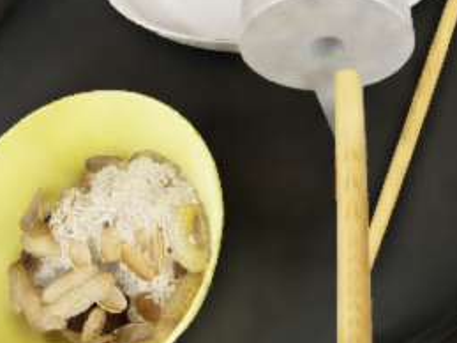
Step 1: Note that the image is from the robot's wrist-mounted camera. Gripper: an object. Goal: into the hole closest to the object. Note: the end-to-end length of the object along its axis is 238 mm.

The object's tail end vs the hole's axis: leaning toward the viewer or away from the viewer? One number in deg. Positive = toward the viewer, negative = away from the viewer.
6.1
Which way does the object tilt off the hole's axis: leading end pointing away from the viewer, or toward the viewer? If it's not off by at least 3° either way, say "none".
Away
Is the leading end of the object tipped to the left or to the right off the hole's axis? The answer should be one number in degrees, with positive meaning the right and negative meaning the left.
0.7
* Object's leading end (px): (347, 74)
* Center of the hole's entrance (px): (327, 47)
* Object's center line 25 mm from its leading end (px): (350, 147)
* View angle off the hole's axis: 51.3°
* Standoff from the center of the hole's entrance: 10 mm
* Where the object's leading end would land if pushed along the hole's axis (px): (345, 47)
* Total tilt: 6.1°
